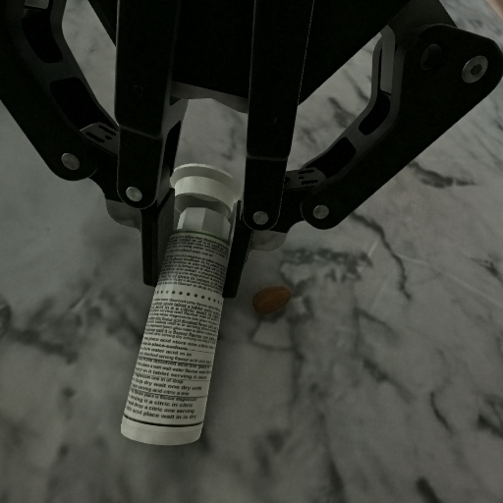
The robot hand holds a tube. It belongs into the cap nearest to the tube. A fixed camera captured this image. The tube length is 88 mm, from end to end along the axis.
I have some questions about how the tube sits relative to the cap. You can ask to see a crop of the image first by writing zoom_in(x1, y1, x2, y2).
zoom_in(60, 130, 370, 440)
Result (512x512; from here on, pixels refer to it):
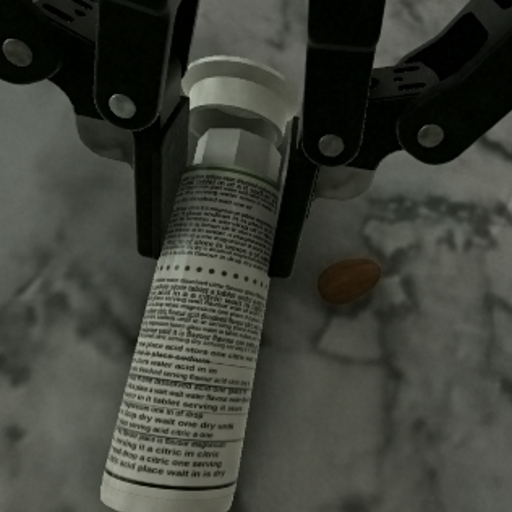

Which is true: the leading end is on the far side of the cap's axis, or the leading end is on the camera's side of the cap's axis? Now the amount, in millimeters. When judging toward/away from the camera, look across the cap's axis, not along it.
Far side, 0.2 mm

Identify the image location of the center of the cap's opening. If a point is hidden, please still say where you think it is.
x=234, y=130

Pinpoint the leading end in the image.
x=240, y=148

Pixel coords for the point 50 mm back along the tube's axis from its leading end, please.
x=203, y=325

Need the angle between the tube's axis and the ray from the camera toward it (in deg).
64.5 degrees

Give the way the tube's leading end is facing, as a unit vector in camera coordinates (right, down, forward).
[0.13, -0.93, 0.35]

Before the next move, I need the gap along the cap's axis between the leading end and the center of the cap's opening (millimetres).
4.9 mm

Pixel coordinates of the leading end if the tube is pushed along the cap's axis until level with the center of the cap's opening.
x=243, y=133
